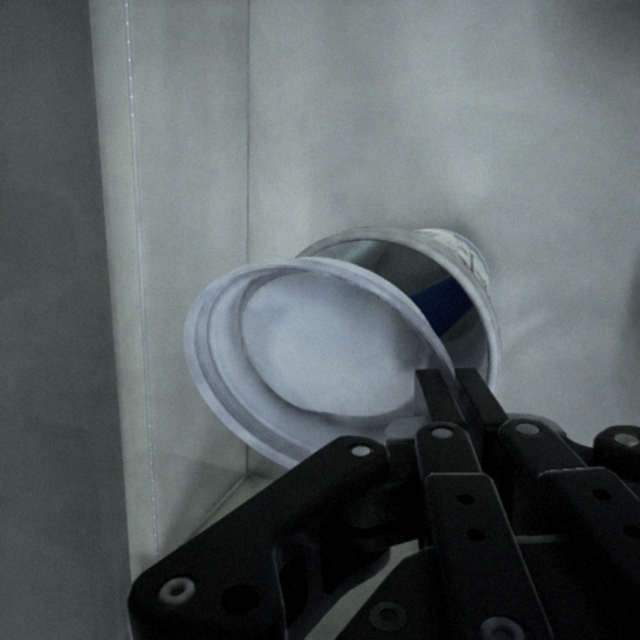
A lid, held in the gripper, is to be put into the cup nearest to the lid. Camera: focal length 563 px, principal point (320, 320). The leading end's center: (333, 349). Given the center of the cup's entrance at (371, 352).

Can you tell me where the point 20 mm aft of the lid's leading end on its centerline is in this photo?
(312, 389)
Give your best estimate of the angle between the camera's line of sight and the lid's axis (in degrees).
45°
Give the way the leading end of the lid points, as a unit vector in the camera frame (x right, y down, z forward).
[0.35, -0.59, 0.73]
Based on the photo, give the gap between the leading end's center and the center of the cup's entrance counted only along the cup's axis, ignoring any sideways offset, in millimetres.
18.9 mm
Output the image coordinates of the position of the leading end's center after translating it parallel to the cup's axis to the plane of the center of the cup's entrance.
(351, 333)
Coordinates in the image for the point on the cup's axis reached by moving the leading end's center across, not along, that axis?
(355, 369)
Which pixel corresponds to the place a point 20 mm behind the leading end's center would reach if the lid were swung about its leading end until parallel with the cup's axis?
(311, 370)
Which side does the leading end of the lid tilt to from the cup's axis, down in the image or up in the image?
up
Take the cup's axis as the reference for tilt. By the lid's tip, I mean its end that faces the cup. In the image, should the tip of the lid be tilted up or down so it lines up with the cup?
down
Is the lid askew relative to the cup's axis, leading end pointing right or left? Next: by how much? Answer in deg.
0°
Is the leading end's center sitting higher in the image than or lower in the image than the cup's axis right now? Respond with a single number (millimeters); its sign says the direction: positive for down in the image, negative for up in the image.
-6.2
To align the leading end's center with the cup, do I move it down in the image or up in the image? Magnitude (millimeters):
down, 6.2 mm
